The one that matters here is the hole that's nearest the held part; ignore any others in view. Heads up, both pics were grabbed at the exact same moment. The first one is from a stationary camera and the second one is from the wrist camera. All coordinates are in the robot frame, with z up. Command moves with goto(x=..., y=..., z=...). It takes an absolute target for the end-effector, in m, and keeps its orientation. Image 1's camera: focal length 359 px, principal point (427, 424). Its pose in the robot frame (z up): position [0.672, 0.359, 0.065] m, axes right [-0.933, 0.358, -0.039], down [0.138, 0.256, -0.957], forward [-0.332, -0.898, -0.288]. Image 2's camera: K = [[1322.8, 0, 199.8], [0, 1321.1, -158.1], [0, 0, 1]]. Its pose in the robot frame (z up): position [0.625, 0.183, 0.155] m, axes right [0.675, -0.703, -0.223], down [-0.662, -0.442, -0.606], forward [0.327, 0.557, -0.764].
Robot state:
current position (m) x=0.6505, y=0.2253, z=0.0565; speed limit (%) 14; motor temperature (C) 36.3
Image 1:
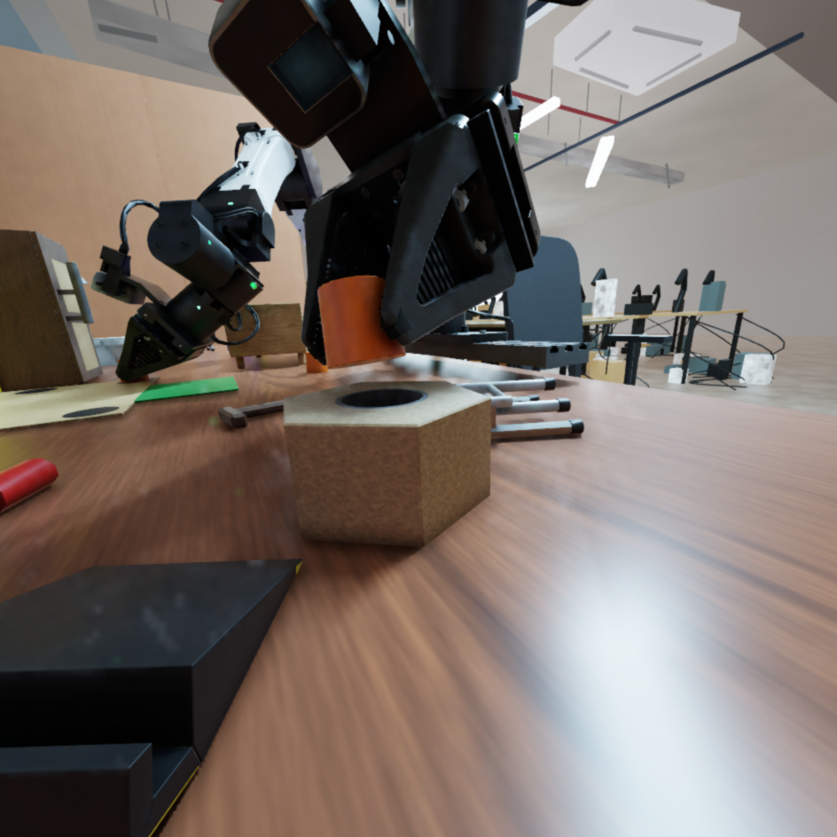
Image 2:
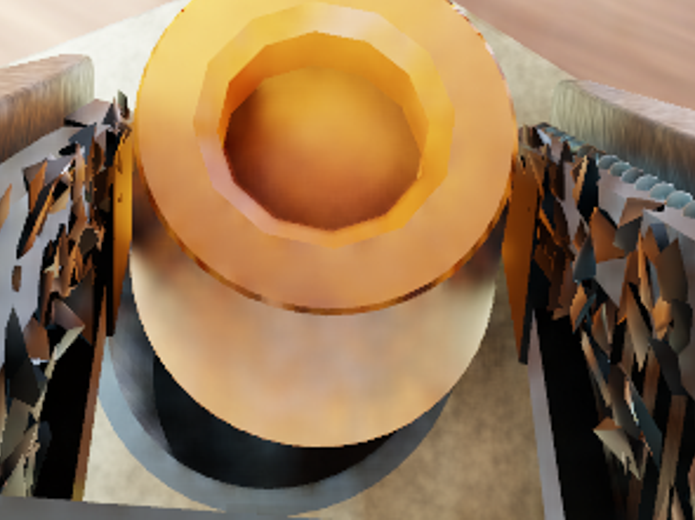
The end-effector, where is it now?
x=0.6505, y=0.2253, z=0.0565
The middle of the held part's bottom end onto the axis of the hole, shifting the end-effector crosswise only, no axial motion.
goto(x=0.6469, y=0.2299, z=0.0565)
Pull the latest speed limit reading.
14%
